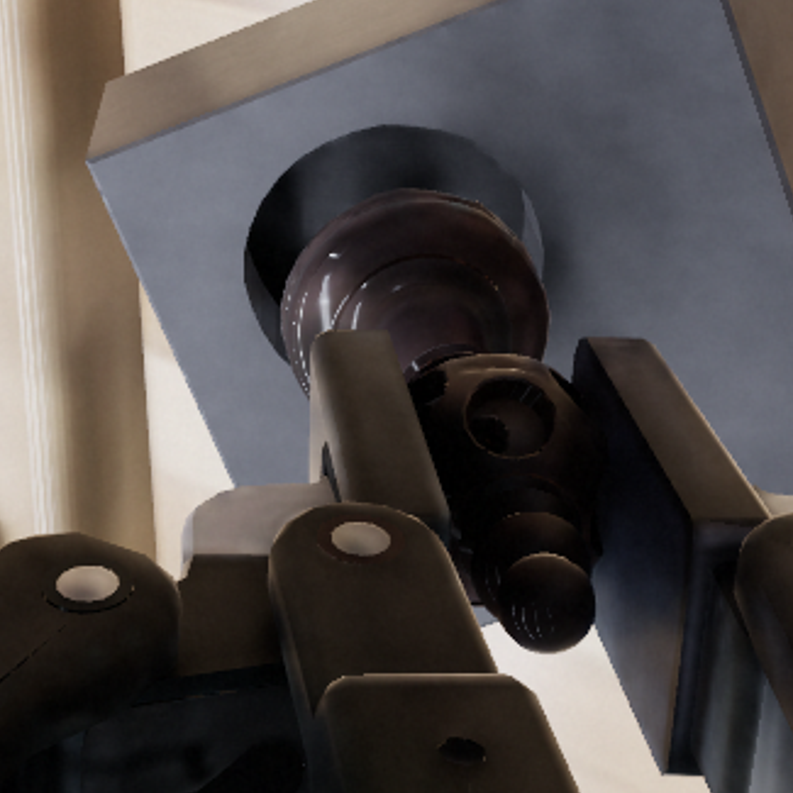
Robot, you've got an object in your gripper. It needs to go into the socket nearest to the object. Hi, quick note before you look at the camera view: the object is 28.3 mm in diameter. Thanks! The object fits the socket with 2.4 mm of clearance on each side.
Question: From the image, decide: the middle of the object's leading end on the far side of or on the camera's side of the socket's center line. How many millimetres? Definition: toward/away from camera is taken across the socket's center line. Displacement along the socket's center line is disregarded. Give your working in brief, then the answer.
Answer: Leading end at (408, 309), socket at (393, 266)
Gap along the axis ≈ 4.6 mm
Pushed straight in, it lands at (404, 293)
Its miss has a component of 28.4 px away from the camera
Scale that way ≈ 8.27 px/mm
Offset = 28.4 / 8.27 = 3.4 mm
Answer: far side, 3.4 mm
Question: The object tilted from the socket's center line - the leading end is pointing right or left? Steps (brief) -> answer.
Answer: Leading end at (408, 309)
50 mm back along its center line: (511, 507)
If it were straight, that would be at (455, 539)
The difference has a component of 61.7 px right
At about 12.03 px/mm, that's 61.7 / 12.03 = 5.1 mm
Its rear end leans asin(5.1 / 50) = 6° that way, so its leading end points left
Answer: left
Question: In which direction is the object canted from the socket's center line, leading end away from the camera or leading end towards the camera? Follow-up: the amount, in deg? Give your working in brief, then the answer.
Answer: Leading end at (408, 309)
50 mm back along its center line: (511, 507)
If it were straight, that would be at (455, 539)
The difference has a component of 20.0 px towards the camera
At about 10.49 px/mm, that's 20.0 / 10.49 = 1.9 mm
Its rear end leans asin(1.9 / 50) = 2° that way, so its leading end points away from the camera
Answer: away, 2 degrees
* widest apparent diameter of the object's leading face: 258 px
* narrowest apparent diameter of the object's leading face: 237 px
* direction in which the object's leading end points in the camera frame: [-0.03, -0.28, 0.96]
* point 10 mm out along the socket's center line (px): (399, 301)
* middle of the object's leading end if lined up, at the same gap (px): (396, 282)
